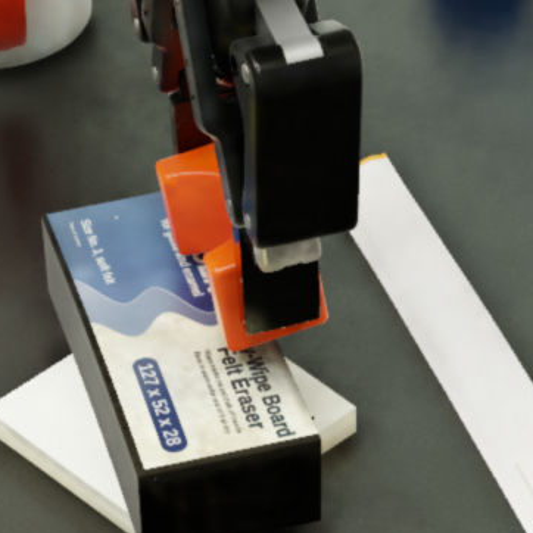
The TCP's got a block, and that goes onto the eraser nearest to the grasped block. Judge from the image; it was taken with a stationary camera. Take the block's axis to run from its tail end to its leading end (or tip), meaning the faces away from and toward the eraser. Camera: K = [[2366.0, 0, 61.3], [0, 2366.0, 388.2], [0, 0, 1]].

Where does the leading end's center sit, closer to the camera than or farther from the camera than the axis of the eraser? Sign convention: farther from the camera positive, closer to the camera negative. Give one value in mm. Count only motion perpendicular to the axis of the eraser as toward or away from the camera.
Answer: +9.1
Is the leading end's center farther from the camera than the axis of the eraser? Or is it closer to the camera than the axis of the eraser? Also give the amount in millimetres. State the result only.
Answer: 9.1 mm farther
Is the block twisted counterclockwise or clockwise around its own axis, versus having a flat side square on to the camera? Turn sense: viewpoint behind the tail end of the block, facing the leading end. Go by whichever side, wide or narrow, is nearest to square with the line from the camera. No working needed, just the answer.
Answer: counterclockwise
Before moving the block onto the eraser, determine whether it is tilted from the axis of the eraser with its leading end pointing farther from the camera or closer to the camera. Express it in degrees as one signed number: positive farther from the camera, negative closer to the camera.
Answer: 0
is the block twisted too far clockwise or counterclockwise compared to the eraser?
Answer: counterclockwise
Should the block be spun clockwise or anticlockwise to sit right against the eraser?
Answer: clockwise
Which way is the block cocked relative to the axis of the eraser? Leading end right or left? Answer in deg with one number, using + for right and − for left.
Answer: +8
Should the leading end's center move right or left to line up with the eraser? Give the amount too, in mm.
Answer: 21.8 mm left
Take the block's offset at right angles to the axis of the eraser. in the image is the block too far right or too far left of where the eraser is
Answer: too far right
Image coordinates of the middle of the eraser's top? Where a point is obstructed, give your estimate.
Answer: (174, 319)
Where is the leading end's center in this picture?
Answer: (248, 280)
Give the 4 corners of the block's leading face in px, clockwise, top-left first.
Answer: (172, 240), (265, 209), (330, 323), (230, 356)
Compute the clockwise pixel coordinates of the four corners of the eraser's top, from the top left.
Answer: (42, 213), (204, 181), (326, 441), (139, 480)
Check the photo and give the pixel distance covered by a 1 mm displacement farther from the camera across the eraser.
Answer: 2.2
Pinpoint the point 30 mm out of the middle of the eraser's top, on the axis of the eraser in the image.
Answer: (168, 234)
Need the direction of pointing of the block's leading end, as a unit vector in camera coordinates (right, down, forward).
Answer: [0.22, 0.75, 0.62]
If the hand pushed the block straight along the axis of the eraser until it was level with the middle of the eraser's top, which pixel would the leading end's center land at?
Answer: (249, 295)
